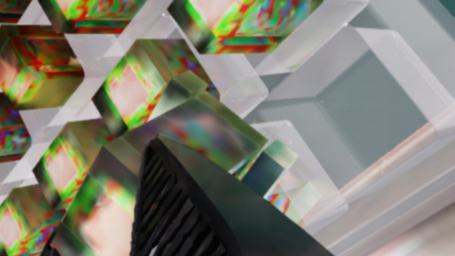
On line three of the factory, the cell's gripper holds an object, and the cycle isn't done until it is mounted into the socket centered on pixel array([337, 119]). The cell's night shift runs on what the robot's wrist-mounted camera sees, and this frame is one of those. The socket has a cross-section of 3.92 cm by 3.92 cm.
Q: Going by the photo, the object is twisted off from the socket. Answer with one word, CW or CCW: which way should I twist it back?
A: CW

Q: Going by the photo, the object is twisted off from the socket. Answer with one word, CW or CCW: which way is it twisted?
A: CCW

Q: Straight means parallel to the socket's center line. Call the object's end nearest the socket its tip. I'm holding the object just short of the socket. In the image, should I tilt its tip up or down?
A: Down

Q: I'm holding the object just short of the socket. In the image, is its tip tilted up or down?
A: Up

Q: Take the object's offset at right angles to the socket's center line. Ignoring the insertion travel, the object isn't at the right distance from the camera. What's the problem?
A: It's too far from the camera.

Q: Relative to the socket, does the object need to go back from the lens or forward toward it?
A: Forward toward the lens, 18 mm.

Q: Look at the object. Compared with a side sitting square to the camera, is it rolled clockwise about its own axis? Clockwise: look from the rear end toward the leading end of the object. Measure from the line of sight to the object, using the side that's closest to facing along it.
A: no

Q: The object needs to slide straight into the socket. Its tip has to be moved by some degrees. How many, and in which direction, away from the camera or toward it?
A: 7 degrees, toward the camera.

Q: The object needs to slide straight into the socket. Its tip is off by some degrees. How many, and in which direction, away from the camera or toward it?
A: 7 degrees, away from the camera.

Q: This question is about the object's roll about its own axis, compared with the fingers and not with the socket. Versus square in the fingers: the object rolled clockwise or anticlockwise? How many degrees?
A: anticlockwise, 14°

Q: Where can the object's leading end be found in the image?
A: (221, 149)

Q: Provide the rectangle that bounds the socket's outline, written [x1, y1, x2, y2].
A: [252, 18, 442, 216]

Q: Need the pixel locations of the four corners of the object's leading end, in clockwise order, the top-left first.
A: (199, 78), (292, 152), (242, 219), (158, 147)

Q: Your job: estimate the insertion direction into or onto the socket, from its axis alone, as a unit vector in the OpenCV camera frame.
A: [0.73, -0.05, 0.69]

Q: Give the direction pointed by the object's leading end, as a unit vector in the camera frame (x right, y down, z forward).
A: [0.58, -0.24, 0.77]

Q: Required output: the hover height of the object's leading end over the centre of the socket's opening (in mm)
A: 32 mm

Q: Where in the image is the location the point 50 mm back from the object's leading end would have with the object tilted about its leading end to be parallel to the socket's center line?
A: (80, 177)

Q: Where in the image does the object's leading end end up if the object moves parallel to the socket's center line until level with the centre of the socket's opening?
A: (284, 137)
